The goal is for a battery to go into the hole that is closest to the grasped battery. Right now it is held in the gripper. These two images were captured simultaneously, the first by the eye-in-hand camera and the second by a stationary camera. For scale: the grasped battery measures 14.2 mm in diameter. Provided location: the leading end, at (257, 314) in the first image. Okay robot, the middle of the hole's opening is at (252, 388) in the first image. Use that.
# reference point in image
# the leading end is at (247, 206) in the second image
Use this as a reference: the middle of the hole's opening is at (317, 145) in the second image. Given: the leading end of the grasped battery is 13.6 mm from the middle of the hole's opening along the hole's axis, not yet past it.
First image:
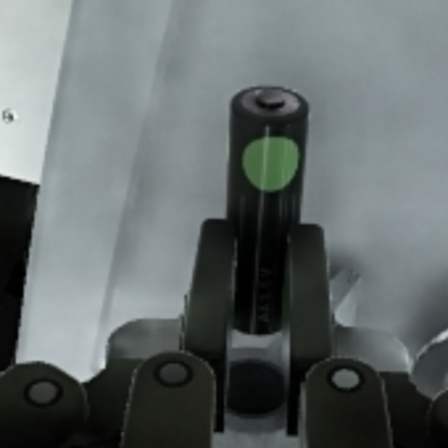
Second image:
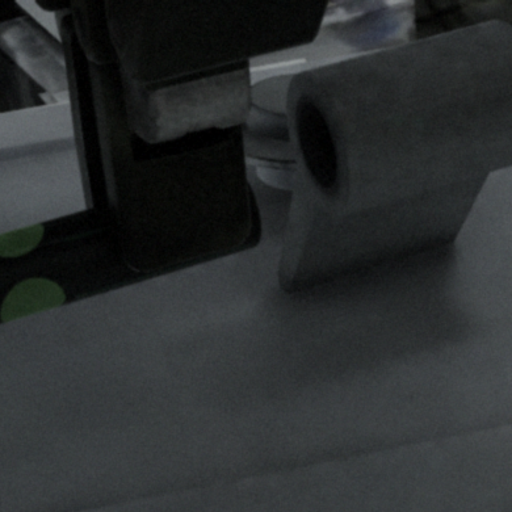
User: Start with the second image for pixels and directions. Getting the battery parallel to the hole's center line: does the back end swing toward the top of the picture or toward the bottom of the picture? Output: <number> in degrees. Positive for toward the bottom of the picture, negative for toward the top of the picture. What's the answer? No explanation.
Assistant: 0
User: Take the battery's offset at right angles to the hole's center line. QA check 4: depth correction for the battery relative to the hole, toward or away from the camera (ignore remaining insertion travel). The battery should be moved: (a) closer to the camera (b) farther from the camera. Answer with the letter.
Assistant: a
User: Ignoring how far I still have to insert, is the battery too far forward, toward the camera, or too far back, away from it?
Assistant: It's too far back.
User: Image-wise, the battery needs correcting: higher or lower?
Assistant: Higher
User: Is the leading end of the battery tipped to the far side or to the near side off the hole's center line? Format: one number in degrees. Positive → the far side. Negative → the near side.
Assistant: 0
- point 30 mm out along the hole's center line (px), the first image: (258, 278)
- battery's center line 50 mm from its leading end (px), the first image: (270, 98)
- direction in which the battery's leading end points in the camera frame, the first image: [-0.09, 0.91, 0.40]
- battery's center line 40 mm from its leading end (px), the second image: (24, 272)
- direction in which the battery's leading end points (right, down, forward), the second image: [0.92, -0.28, 0.29]
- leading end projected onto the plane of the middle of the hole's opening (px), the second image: (319, 185)
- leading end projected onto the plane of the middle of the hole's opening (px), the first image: (254, 361)
